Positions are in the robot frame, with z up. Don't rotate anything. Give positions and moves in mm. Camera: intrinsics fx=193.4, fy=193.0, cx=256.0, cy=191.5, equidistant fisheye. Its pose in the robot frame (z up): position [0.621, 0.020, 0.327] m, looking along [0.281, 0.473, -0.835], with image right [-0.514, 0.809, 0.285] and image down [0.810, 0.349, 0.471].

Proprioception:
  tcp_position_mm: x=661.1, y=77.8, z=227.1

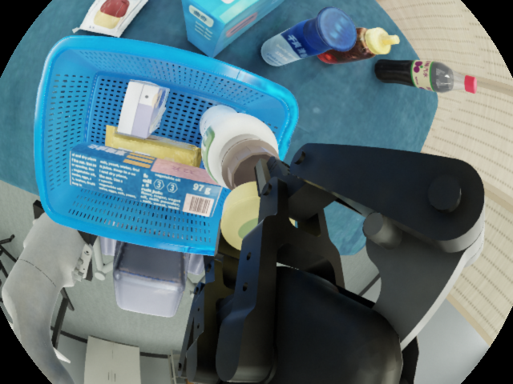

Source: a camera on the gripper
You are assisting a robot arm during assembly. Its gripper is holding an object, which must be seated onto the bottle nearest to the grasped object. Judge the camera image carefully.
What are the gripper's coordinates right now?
x=661.1, y=77.8, z=227.1
